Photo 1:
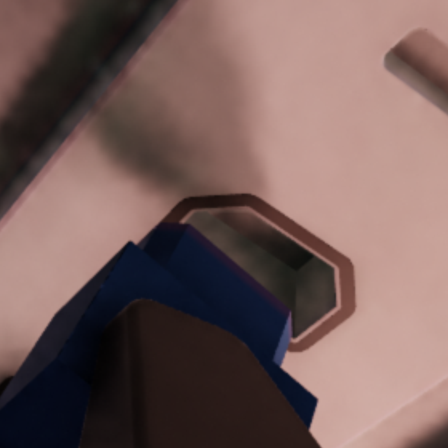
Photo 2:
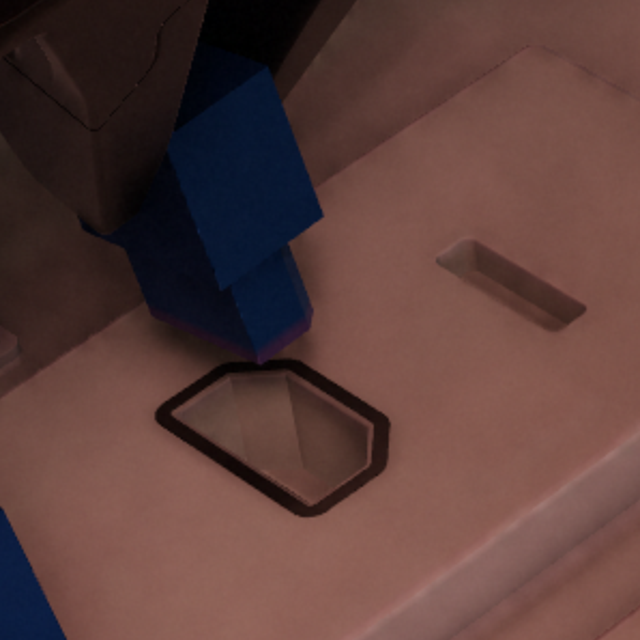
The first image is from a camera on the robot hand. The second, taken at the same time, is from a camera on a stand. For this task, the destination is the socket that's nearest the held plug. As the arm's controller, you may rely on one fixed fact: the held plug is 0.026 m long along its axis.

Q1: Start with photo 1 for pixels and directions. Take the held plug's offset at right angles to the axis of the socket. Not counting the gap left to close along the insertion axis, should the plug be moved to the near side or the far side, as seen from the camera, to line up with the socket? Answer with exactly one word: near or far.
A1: far
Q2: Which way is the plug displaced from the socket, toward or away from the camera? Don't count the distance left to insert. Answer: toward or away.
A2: toward
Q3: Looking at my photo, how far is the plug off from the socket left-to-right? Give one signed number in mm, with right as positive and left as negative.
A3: -4.1 mm
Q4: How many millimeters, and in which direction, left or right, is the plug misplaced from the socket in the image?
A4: 4.1 mm, left
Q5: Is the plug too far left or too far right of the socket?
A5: left
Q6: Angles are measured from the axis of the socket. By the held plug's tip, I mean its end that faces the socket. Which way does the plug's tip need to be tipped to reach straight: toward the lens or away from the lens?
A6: Toward the lens, by 4°.
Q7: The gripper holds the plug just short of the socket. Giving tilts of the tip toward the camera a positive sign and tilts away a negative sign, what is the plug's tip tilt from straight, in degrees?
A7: -4°
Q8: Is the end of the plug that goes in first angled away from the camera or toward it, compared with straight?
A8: away
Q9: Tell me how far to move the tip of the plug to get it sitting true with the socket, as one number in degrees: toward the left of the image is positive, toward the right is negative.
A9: 11°
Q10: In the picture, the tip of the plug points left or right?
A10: right
